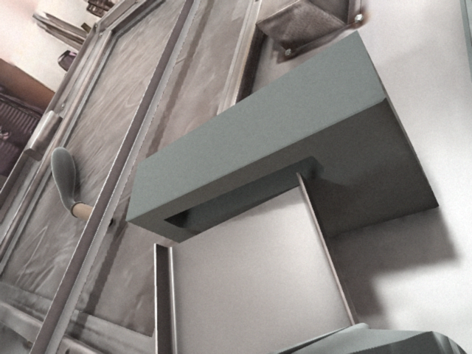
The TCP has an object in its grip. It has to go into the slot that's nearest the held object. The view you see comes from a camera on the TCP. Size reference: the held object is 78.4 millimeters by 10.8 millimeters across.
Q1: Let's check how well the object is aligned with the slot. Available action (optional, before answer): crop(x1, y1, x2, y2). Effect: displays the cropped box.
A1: crop(140, 74, 420, 354)
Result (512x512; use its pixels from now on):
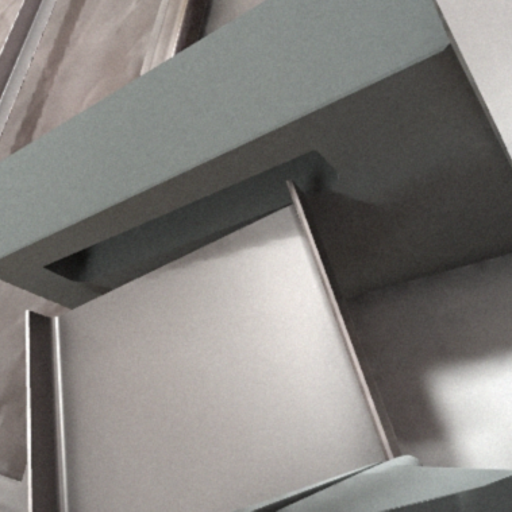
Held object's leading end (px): [156, 259]
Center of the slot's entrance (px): [176, 229]
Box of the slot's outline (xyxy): [41, 149, 346, 284]
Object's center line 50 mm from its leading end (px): [194, 484]
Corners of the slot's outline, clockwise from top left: [41, 267], [315, 149], [346, 181], [80, 284]
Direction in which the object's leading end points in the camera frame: [-0.17, -0.80, 0.58]
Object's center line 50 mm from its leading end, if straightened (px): [152, 489]
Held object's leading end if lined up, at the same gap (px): [176, 250]

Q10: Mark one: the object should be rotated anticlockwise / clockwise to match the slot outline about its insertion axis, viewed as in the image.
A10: anticlockwise

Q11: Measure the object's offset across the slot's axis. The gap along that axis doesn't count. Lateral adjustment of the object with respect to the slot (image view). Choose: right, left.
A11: Right

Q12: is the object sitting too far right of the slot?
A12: no

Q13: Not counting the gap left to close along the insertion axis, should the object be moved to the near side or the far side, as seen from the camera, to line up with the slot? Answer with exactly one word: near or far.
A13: near

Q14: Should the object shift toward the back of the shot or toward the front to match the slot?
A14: Toward the front

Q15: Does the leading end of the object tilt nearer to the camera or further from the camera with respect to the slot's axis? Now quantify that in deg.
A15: Further, 1.3 degrees

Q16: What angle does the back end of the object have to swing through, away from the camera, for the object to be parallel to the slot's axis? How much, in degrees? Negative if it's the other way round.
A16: +1.3

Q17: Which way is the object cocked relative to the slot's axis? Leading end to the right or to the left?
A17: Left

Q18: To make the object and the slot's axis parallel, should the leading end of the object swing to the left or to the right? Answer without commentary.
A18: Right
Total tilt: 9.4 degrees
